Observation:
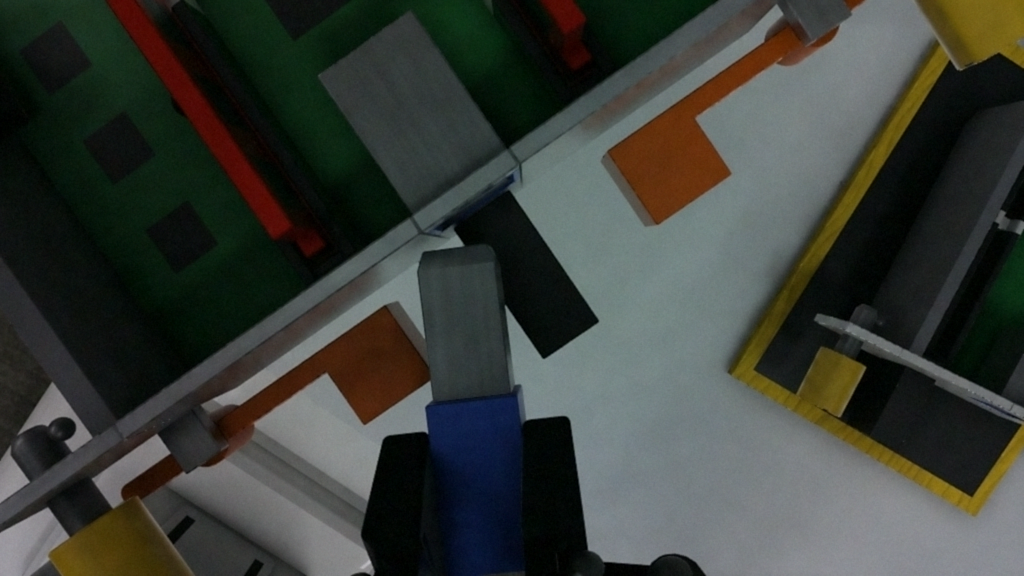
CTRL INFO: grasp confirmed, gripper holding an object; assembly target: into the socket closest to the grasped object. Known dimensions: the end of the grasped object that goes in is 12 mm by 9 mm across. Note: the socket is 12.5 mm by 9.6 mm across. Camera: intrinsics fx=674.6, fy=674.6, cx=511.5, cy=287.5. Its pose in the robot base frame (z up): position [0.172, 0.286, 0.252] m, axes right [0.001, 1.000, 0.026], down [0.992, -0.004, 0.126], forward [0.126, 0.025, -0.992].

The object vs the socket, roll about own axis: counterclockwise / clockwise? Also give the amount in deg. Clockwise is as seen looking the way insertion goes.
counterclockwise, 1°
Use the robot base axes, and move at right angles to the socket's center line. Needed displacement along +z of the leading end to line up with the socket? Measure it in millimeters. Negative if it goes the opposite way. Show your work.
Move right ≈ 6.4 mm, along [-0.56, 0.83, -0.05]
Move to the far side ≈ 0.2 mm, along [0.10, 0.01, -0.99]
z: 6.4 × -0.05 + 0.2 × -0.99 = -0.5 mm
Answer: -0.5
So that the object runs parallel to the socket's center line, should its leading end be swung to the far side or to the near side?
near side
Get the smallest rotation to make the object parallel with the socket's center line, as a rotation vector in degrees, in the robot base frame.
[-4, 2, 27]
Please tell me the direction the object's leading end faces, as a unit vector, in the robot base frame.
[-0.98, -0.12, -0.14]
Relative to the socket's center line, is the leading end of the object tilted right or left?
right
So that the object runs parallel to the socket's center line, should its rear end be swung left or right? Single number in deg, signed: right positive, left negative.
+27
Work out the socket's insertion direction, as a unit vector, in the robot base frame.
[-0.82, -0.56, -0.09]
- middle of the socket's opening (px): (476, 203)
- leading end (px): (457, 248)
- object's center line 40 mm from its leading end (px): (489, 502)
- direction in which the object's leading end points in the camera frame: [-0.12, -0.99, 0.01]
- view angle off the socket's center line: 84°
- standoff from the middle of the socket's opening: 4.2 mm
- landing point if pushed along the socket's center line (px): (442, 226)
